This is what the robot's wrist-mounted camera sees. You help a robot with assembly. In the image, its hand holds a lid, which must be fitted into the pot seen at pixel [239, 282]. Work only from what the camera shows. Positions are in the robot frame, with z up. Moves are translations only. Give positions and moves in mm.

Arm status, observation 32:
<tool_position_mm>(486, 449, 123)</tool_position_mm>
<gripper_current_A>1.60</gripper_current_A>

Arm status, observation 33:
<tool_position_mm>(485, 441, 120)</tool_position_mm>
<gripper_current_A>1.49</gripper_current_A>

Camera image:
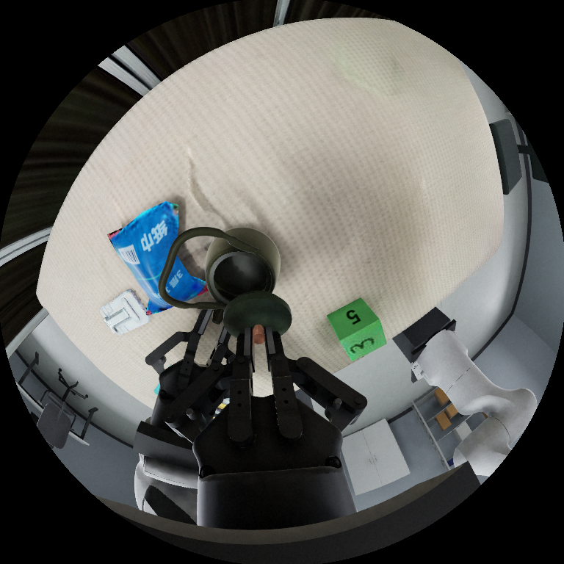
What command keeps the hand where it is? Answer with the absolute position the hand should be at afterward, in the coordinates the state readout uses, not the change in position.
(485, 441, 120)
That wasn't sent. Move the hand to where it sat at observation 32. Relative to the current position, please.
(1, 8, 3)
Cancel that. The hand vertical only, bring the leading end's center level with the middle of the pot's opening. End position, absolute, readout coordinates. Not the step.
(485, 441, 93)
